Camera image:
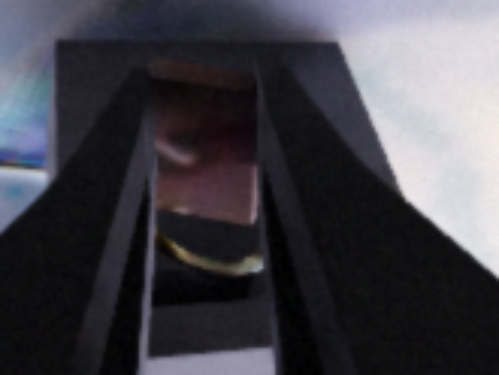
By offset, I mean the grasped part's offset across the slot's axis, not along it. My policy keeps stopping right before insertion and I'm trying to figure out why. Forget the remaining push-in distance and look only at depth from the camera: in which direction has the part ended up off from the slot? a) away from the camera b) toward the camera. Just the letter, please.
a

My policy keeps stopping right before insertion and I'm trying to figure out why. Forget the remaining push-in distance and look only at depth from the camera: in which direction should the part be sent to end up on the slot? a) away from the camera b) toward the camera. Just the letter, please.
b

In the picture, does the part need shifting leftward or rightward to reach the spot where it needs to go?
It needs shifting leftward.

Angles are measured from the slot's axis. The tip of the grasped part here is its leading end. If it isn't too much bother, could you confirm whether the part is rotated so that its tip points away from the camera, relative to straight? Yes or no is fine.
Yes

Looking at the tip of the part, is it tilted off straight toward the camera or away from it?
Away

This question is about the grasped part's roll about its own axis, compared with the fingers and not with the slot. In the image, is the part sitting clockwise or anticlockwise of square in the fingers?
clockwise

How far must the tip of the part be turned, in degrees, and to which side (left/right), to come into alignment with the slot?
11 degrees, left

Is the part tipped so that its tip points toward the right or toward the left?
Its tip points toward the right.

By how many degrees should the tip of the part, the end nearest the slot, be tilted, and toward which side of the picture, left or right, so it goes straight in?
11° to the left

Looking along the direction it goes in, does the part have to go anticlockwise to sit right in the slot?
Yes
